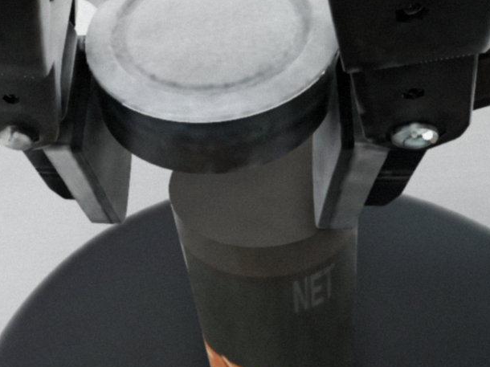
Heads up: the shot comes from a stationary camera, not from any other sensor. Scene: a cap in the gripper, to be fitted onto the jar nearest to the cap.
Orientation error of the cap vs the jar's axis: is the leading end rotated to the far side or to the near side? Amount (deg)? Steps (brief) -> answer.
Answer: If it were straight, the cap would be seen about 57° from end-on
It's seen about 46° from end-on
Its top leans 57 - 46 = 11° to the near side, so its leading end points to the far side
Answer: far side, 11°
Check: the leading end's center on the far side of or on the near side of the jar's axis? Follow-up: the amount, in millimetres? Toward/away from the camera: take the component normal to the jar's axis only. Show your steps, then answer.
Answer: Leading end at [212, 83], jar at [259, 176]
Gap along the axis ≈ 32.1 mm
Pushed straight on, it lands at [233, 211]
Its miss has a component of 30.6 px to the near side
Scale that way ≈ 3.24 px/mm
Offset = 30.6 / 3.24 = 9.4 mm
Answer: near side, 9.4 mm
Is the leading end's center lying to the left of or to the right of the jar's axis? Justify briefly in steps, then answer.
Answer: Leading end at [212, 83], jar at [259, 176]
Gap along the axis ≈ 32.1 mm
Pushed straight on, it lands at [233, 211]
Its miss has a component of 30.5 px left
Scale that way ≈ 4.79 px/mm
Offset = 30.5 / 4.79 = 6.4 mm
Answer: left
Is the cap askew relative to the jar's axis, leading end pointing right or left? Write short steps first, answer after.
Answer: Leading end at [212, 83]
10 mm back along its center line: [209, 38]
If it were straight, that would be at [204, 32]
The difference has a component of 4.6 px right
At about 6.21 px/mm, that's 4.6 / 6.21 = 0.7 mm
Its top leans asin(0.7 / 10) = 4° that way, so its leading end points left
Answer: left
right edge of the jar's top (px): [357, 163]
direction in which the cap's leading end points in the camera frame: [0.18, 0.62, 0.77]
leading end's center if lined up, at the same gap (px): [244, 49]
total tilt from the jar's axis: 11°
